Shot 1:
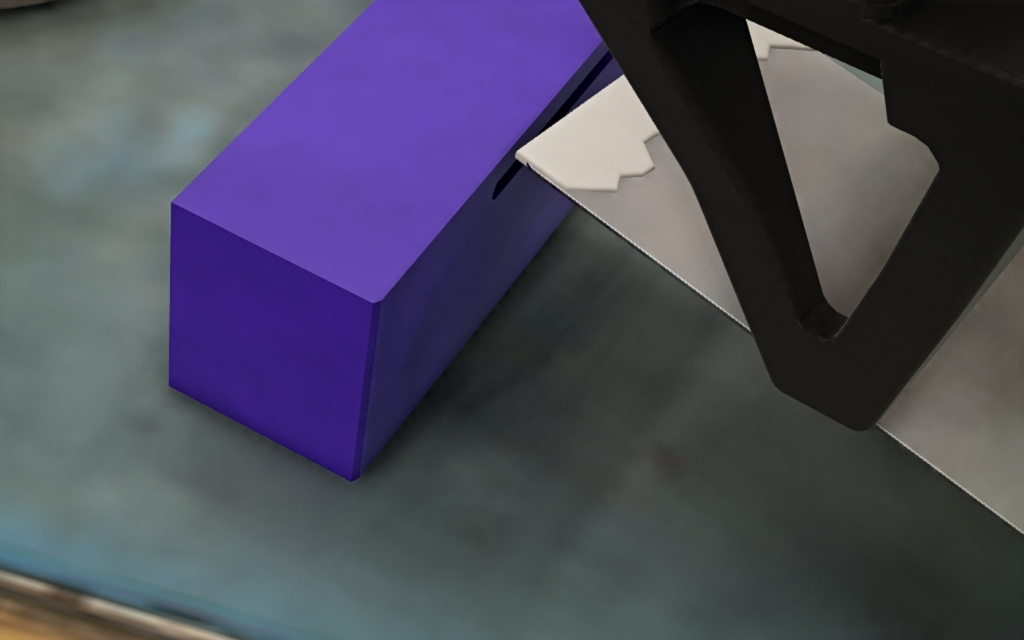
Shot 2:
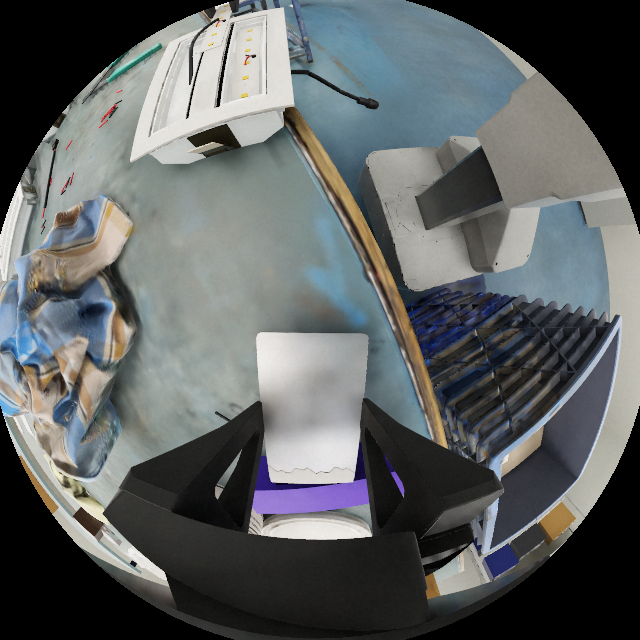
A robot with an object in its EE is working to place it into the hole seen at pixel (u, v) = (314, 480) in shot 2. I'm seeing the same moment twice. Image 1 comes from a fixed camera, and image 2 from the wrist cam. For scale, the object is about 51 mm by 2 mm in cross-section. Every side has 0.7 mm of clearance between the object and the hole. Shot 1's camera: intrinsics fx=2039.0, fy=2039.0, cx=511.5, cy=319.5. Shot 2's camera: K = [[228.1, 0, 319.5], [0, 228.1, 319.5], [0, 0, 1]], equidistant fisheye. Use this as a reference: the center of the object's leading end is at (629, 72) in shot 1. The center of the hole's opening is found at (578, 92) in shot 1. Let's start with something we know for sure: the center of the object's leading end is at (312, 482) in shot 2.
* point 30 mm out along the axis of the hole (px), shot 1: (763, 177)
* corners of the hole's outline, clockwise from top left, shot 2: (276, 481), (353, 472), (354, 475), (275, 485)
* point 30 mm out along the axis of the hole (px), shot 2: (303, 449)
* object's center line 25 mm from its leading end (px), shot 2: (311, 454)
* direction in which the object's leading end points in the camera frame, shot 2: [-0.02, 0.99, 0.13]
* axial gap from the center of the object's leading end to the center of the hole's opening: 7.1 mm
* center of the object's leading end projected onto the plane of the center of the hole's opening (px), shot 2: (314, 489)
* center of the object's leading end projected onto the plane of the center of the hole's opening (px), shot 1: (586, 52)

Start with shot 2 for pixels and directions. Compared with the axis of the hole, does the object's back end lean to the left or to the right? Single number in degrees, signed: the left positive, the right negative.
-13

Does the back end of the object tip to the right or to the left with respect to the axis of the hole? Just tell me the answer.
right

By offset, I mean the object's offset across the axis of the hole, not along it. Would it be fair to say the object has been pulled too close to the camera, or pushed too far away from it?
pulled

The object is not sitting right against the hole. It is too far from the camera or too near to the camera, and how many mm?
Too near to the camera, by 7.8 mm.

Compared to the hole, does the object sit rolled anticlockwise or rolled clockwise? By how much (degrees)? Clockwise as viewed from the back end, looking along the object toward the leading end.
1° anticlockwise

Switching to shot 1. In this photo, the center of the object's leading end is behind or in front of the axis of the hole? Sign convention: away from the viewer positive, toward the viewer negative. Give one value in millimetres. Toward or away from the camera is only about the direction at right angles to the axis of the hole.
-5.5

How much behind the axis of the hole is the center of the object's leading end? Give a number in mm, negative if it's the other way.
-5.5
